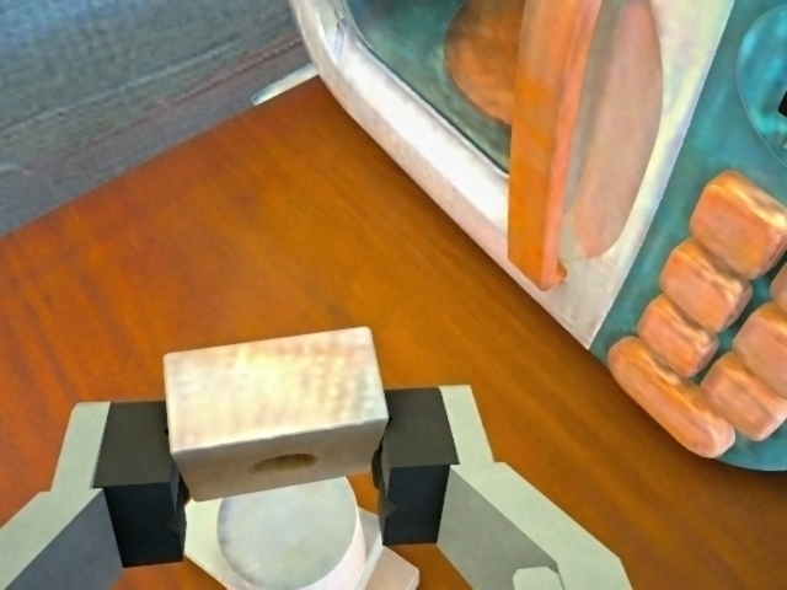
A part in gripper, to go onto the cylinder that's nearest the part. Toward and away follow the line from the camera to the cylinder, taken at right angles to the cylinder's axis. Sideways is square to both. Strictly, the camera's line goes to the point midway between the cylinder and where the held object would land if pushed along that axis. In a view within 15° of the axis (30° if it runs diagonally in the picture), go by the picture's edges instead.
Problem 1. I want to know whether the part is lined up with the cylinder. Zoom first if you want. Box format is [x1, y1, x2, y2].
[120, 230, 480, 590]
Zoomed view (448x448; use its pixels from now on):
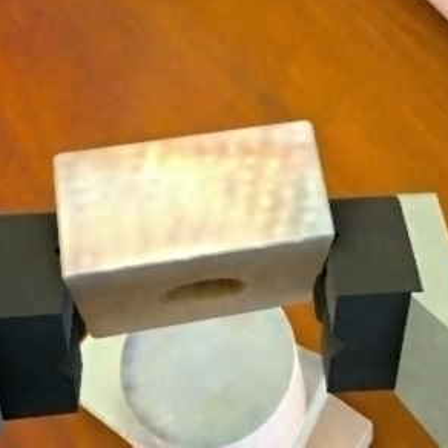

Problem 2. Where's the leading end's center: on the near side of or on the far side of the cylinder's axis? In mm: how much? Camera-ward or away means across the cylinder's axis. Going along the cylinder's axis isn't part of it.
1.6 mm to the far side

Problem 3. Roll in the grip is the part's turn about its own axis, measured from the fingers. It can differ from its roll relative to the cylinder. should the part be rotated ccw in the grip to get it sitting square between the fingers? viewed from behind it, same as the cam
no

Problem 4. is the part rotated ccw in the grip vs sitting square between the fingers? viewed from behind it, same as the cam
yes

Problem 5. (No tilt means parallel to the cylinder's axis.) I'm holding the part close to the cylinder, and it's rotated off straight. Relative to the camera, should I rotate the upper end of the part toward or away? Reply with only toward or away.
away

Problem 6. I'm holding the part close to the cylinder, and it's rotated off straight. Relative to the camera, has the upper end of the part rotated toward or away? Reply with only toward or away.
toward
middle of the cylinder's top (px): (207,358)
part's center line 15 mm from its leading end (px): (195,234)
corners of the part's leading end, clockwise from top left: (82,235), (293,203), (312,302), (91,341)
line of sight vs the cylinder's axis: 18°
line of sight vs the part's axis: 16°
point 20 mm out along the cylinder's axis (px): (188,320)
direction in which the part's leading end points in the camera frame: [-0.12, 0.46, 0.88]
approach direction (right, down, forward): [0.02, 0.52, 0.85]
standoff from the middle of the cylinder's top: 32.1 mm
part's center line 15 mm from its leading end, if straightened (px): (178,226)
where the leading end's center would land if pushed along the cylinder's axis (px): (226,337)
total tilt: 9°
